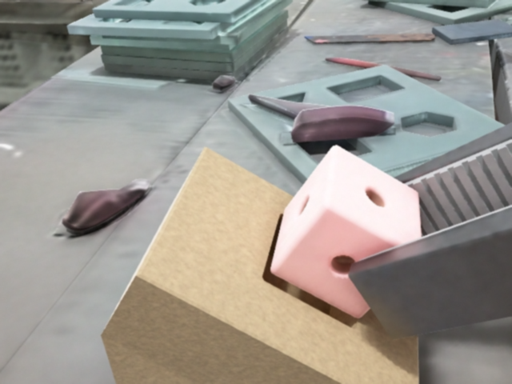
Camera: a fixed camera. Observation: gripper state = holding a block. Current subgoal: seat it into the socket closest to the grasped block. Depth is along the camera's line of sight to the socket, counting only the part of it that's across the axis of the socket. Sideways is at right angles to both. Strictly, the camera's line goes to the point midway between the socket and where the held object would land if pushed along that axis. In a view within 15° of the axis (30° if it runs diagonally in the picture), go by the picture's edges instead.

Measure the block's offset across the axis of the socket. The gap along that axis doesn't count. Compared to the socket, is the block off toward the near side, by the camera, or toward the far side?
Toward the far side, 2.6 mm.

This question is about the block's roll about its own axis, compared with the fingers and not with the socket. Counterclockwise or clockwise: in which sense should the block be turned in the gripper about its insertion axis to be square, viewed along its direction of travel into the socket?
Clockwise

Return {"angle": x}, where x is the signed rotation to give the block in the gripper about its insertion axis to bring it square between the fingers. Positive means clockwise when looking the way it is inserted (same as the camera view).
{"angle": 8}
